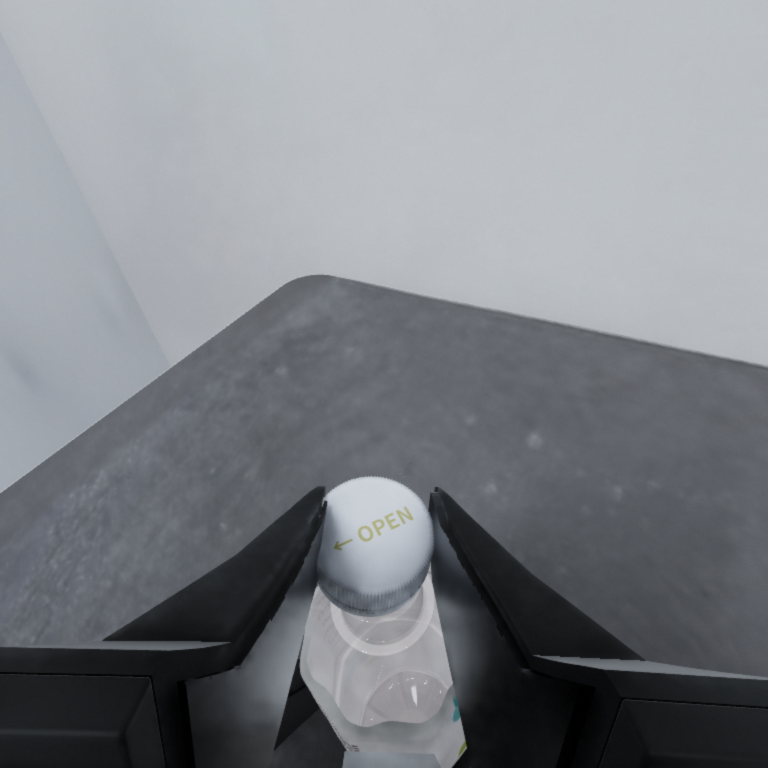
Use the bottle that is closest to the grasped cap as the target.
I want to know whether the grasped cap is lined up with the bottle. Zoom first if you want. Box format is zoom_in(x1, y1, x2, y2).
zoom_in(270, 440, 510, 680)
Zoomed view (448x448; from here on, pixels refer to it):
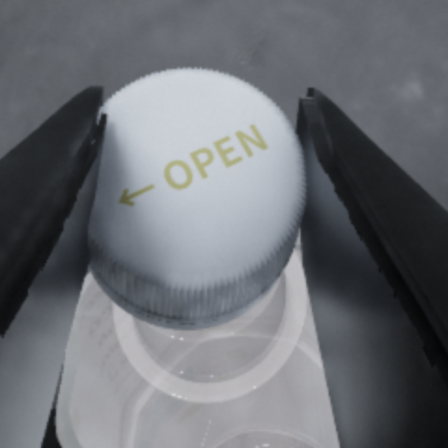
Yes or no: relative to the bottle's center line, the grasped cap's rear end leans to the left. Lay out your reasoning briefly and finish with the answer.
Lower end at (187, 215)
10 mm back along its center line: (190, 183)
If it were straight, that would be at (178, 178)
The difference has a component of 10.3 px to the right
At about 7.68 px/mm, that's 10.3 / 7.68 = 1.3 mm
Its rear end leans asin(1.3 / 10) = 7° that way, so its lower end points to the left
=> No
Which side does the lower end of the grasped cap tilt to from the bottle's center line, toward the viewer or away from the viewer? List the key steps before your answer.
Lower end at (187, 215)
10 mm back along its center line: (190, 183)
If it were straight, that would be at (178, 178)
The difference has a component of 7.7 px toward the viewer
At about 6.92 px/mm, that's 7.7 / 6.92 = 1.1 mm
Its rear end leans asin(1.1 / 10) = 6° that way, so its lower end points away from the viewer
=> Away
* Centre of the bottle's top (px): (200, 254)
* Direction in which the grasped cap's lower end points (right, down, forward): [-0.06, 0.69, 0.72]
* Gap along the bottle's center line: 12.5 mm
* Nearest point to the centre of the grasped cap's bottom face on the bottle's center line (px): (191, 213)
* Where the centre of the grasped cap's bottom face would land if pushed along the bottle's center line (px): (197, 256)
